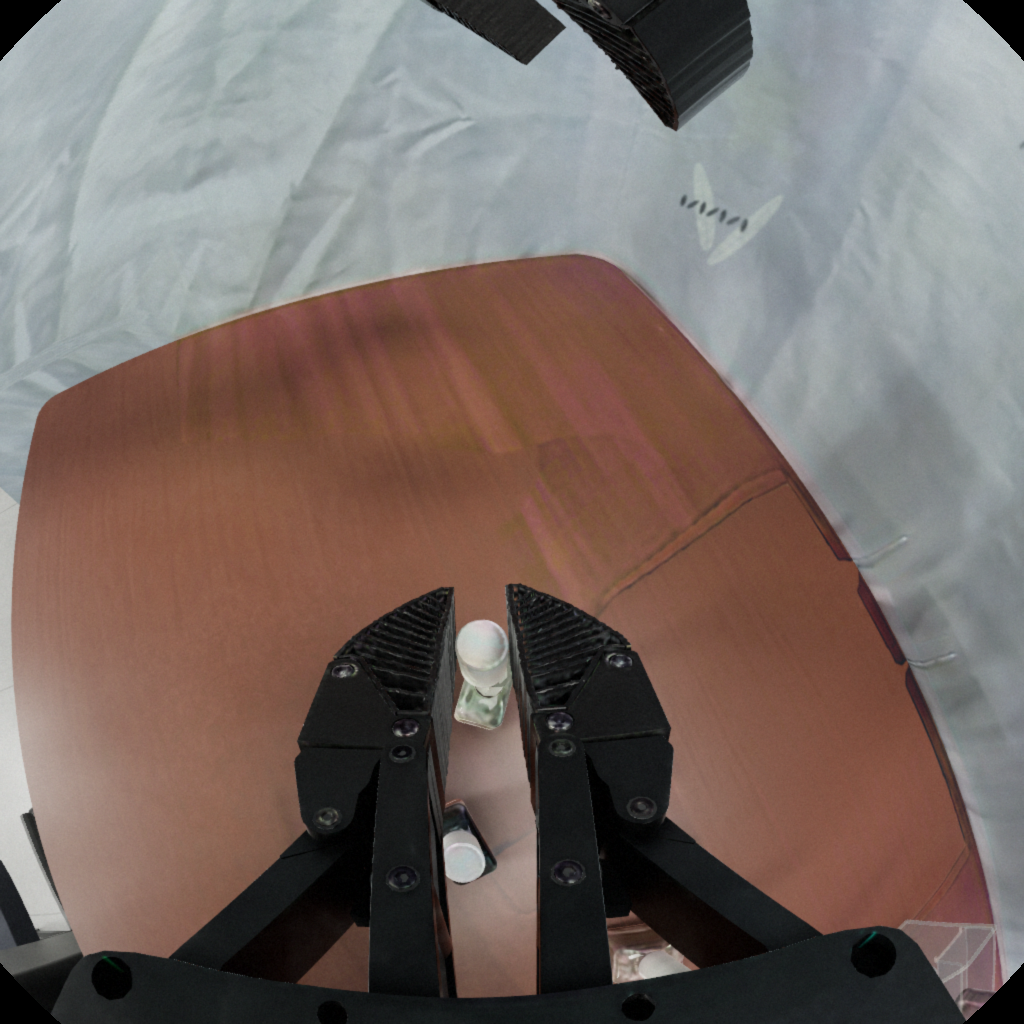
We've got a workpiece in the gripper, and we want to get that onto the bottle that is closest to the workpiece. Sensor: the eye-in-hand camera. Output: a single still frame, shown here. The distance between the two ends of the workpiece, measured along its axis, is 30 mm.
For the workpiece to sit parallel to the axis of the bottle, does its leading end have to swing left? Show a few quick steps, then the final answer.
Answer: Leading end at [483, 665]
30 mm back along its center line: [481, 644]
If it were straight, that would be at [492, 645]
The difference has a component of 10.2 px left
At about 3.43 px/mm, that's 10.2 / 3.43 = 3.0 mm
Its top leans asin(3.0 / 30) = 6° that way, so its leading end points right
=> yes

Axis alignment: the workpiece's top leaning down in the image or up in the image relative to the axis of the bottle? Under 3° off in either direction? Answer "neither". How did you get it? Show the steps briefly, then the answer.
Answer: Leading end at [483, 665]
30 mm back along its center line: [481, 644]
If it were straight, that would be at [492, 645]
The difference has a component of 1.5 px up in the image
At about 3.3 px/mm, that's 1.5 / 3.3 = 0.5 mm
Its top leans asin(0.5 / 30) = 1° that way, so its leading end points down in the image
=> neither

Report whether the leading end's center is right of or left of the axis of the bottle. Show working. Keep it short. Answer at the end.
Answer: Leading end at [483, 665], bottle at [495, 672]
Gap along the axis ≈ 14.0 mm
Pushed straight on, it lands at [480, 672]
Its miss has a component of 15.7 px left
Scale that way ≈ 2.63 px/mm
Offset = 15.7 / 2.63 = 6.0 mm
=> left

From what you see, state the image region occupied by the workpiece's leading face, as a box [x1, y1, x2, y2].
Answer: [460, 643, 506, 687]

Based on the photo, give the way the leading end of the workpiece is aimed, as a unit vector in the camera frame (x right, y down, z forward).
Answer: [-0.04, 0.51, 0.86]

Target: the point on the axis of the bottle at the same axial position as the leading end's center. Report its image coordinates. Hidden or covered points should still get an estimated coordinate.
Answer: [500, 665]
